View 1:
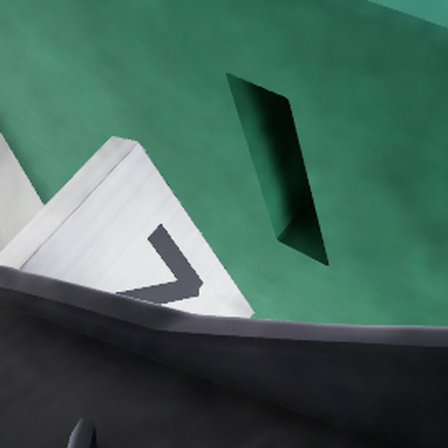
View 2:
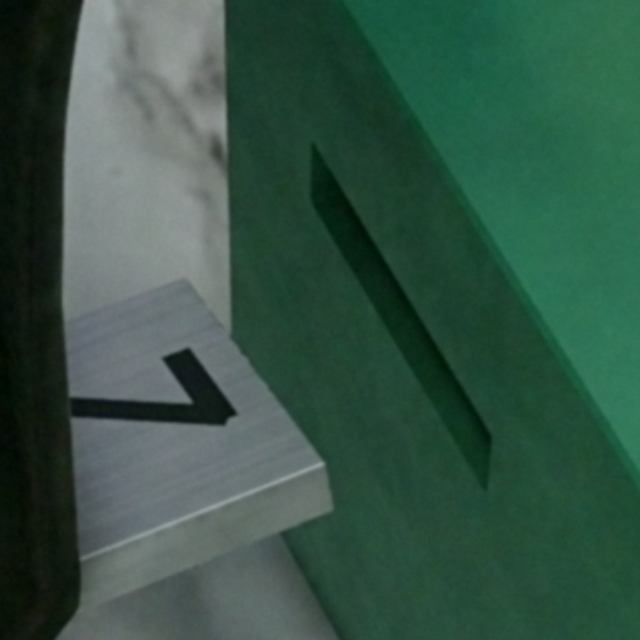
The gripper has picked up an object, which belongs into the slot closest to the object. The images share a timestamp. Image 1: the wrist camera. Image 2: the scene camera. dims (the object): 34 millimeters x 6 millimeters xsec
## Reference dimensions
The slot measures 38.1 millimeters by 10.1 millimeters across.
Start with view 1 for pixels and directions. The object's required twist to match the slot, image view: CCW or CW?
CW
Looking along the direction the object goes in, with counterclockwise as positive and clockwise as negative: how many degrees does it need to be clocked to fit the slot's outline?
-19°
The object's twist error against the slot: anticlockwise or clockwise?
The twist error is anticlockwise.
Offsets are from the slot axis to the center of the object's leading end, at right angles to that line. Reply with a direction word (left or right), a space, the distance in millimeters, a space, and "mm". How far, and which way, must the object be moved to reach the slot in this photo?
right 5.4 mm
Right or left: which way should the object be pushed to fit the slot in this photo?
It should be pushed to the right.
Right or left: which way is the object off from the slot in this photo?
It's off to the left.
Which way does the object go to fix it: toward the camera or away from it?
Toward the camera, 2.0 mm.
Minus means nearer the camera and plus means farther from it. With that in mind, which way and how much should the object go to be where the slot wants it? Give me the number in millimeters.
-2.0 mm
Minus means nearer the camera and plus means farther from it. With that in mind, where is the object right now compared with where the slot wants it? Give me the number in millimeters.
+2.0 mm
